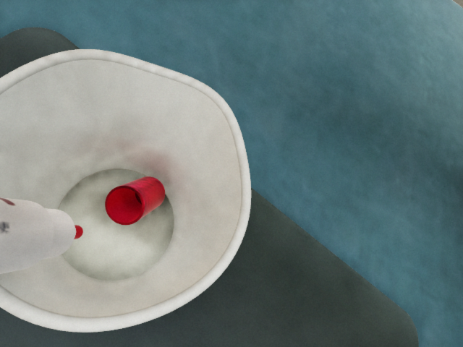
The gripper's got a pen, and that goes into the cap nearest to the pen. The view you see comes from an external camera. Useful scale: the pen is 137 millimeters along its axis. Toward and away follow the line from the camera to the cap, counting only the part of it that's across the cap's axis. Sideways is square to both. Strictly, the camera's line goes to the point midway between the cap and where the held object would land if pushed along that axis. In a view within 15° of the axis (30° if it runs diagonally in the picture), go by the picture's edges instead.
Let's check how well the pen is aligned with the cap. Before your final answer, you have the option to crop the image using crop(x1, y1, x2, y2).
crop(0, 137, 210, 347)
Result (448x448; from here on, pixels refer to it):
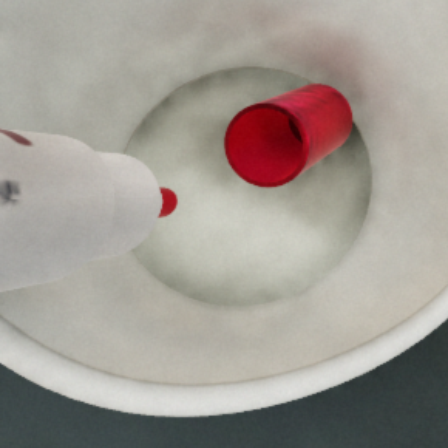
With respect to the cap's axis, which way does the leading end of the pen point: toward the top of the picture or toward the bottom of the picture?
down
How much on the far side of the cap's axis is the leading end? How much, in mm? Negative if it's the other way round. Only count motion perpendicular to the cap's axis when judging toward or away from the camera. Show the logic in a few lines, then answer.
Leading end at [167, 202], cap at [265, 145]
Gap along the axis ≈ 29.4 mm
Pushed straight in, it lands at [255, 154]
Its miss has a component of 13.3 px to the far side
Scale that way ≈ 5.33 px/mm
Offset = 13.3 / 5.33 = 2.5 mm
Answer: +2.5
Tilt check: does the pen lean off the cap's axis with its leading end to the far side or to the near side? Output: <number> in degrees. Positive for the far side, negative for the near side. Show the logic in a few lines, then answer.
Leading end at [167, 202]
20 mm back along its center line: [70, 206]
If it were straight, that would be at [64, 257]
The difference has a component of 25.5 px to the near side
At about 8.85 px/mm, that's 25.5 / 8.85 = 2.9 mm
Its tail end leans asin(2.9 / 20) = 8° that way, so its leading end points to the far side
Answer: +8
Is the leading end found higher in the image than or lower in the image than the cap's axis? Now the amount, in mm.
lower, 0.6 mm
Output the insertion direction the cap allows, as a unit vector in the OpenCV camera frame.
[0.04, -0.10, 0.99]
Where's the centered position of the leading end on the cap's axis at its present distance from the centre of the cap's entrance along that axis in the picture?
[180, 190]
